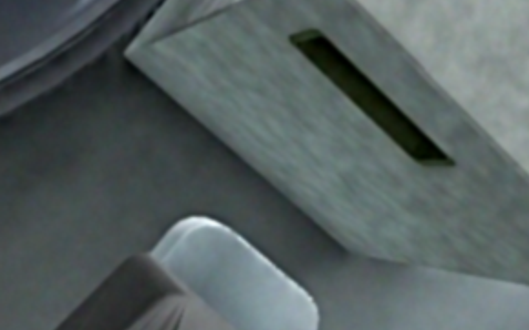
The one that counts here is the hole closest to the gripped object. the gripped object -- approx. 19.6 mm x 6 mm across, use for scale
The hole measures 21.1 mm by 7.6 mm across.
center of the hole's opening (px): (372,101)
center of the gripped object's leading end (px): (262,258)
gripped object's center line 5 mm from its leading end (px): (234,294)
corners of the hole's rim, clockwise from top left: (293,43), (322,35), (450,159), (414,160)
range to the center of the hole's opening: 10.7 cm
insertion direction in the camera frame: [0.58, -0.80, 0.19]
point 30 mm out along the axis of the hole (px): (218,313)
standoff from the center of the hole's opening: 22.3 mm
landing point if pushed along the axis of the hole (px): (375,102)
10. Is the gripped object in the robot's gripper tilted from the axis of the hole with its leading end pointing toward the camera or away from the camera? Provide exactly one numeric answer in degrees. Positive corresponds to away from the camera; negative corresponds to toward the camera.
-4.0
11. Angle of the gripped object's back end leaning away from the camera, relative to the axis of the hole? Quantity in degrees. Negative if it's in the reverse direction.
4.0
